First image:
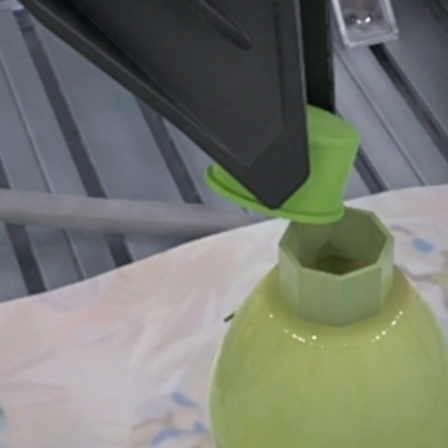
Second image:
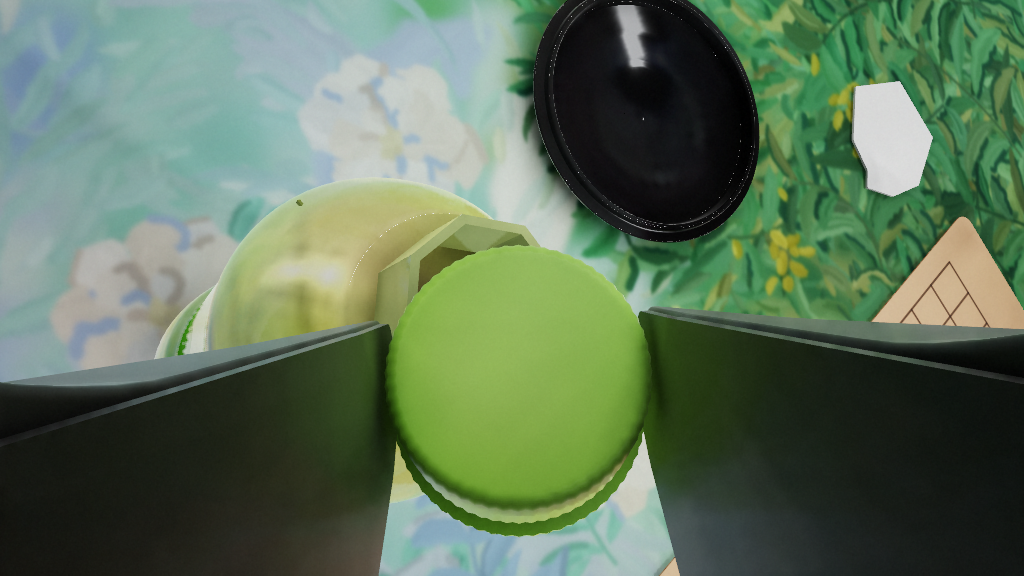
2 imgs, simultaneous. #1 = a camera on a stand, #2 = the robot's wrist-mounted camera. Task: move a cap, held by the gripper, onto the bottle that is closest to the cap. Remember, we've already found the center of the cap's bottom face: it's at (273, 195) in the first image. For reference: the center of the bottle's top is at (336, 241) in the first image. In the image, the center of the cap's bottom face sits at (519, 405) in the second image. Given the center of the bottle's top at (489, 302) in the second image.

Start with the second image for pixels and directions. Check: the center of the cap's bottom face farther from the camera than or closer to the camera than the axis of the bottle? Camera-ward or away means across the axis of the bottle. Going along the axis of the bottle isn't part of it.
Closer
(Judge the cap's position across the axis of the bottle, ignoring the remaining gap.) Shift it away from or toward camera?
Away
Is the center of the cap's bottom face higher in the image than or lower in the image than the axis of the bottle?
Lower
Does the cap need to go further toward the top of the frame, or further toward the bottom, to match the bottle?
Further toward the top
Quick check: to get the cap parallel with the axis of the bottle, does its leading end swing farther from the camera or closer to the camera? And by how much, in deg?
Closer, 25°
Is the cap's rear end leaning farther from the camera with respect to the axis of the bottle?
No
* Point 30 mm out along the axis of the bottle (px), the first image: (337, 139)
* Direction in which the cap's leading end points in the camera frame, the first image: [-0.24, 0.90, 0.37]
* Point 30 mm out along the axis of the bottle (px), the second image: (601, 266)
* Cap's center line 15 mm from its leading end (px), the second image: (519, 378)
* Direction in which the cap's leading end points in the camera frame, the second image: [0.01, 0.33, 0.94]
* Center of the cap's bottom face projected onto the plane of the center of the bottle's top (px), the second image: (486, 407)
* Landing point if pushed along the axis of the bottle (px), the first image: (274, 229)
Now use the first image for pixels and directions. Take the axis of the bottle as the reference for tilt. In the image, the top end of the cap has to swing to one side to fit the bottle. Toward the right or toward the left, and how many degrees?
Toward the left, 16°
